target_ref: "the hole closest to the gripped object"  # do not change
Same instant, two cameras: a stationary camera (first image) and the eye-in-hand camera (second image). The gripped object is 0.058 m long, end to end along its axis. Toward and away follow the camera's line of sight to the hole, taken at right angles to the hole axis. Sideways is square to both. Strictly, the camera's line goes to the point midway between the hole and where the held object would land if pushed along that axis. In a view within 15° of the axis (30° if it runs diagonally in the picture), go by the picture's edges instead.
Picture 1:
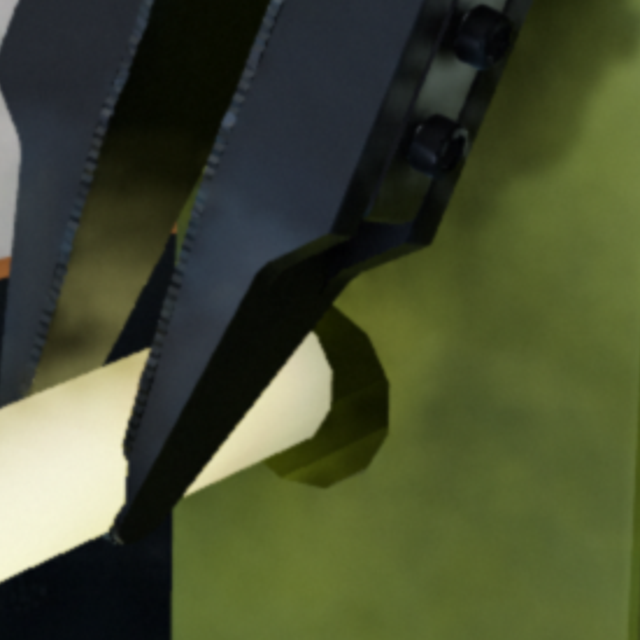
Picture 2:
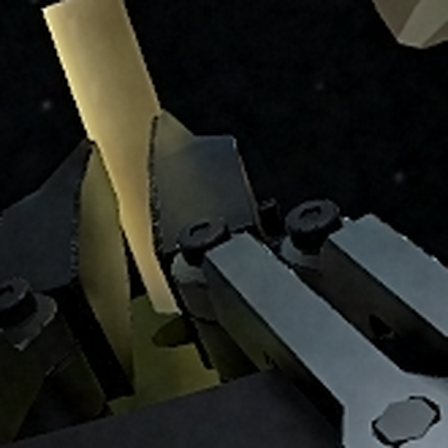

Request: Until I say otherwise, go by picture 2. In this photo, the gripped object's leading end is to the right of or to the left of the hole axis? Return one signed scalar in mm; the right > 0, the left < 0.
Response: 0.0

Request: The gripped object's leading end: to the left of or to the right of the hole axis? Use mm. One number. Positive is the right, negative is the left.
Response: 0.0

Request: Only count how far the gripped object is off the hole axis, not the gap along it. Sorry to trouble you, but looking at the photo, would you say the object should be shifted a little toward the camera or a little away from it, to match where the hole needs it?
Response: away

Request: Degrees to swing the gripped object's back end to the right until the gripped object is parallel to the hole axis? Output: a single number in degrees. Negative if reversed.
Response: 0.0

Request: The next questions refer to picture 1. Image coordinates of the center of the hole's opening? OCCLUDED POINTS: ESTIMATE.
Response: [304, 390]

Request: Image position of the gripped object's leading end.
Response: [270, 376]

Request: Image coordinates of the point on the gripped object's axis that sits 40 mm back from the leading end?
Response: [21, 484]

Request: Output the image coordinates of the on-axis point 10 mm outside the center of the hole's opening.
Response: [248, 417]

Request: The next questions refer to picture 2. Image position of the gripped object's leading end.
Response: [189, 296]

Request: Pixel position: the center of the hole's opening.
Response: [199, 323]

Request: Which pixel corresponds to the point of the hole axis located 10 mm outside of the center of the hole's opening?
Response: [181, 276]

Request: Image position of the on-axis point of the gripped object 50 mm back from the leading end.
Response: [94, 39]

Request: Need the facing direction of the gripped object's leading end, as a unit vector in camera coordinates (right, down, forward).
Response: [0.32, 0.94, 0.12]

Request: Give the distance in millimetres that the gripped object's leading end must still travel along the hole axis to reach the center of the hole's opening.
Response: 6.8 mm

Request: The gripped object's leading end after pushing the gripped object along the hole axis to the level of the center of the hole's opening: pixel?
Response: [201, 328]

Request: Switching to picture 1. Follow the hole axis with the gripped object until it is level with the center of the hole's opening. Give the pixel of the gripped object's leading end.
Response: [308, 359]

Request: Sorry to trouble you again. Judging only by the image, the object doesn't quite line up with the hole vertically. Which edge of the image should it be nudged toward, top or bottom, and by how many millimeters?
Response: Bottom, 2.6 mm

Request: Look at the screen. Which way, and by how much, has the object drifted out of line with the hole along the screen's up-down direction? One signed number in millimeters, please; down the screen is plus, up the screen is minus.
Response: -2.6 mm

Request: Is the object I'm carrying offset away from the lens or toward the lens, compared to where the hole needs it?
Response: It's offset toward the lens.

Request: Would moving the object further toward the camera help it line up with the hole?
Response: No
